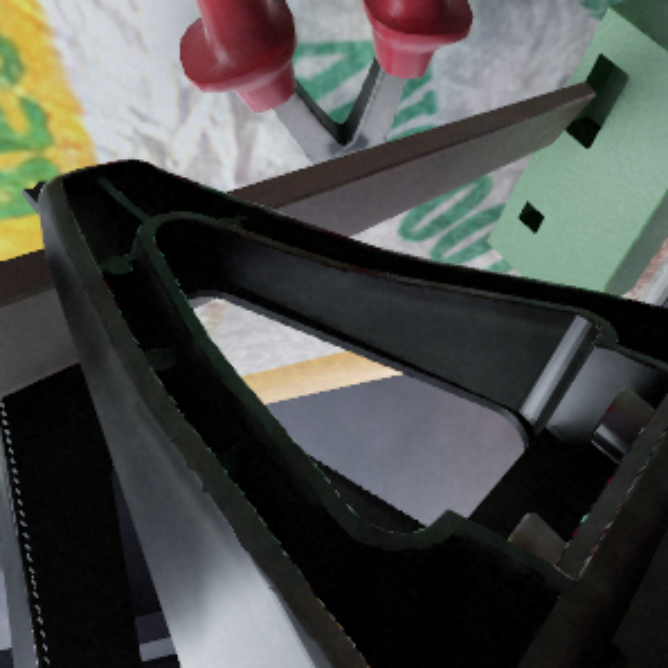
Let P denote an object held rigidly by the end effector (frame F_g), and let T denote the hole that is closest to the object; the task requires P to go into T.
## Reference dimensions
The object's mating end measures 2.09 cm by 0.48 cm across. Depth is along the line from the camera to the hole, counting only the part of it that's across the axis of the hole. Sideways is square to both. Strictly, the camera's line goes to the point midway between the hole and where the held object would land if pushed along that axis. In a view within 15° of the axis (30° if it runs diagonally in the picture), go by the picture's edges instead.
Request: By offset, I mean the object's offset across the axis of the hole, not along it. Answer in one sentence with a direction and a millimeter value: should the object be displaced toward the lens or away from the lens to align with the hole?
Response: It should be displaced 5.7 mm toward the lens.

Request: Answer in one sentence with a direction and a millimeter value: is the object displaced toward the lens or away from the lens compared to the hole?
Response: It is displaced 5.7 mm away from the lens.

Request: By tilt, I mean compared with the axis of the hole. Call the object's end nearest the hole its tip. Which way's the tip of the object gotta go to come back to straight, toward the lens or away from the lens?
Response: Toward

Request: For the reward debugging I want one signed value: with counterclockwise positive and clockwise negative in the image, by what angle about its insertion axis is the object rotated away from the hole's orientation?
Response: -9°

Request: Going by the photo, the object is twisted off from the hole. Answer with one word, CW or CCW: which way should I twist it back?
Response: CCW

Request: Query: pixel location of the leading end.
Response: (568, 113)

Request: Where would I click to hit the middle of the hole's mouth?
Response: (594, 102)

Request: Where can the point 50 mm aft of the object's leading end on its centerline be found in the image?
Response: (473, 150)

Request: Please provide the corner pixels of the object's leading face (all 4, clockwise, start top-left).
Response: (585, 81), (597, 93), (551, 145), (540, 132)

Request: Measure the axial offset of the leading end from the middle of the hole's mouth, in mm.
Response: 5.2 mm

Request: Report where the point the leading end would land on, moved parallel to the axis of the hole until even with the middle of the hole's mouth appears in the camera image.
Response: (579, 109)

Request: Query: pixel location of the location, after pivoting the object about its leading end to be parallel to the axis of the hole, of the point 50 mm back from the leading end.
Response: (443, 166)
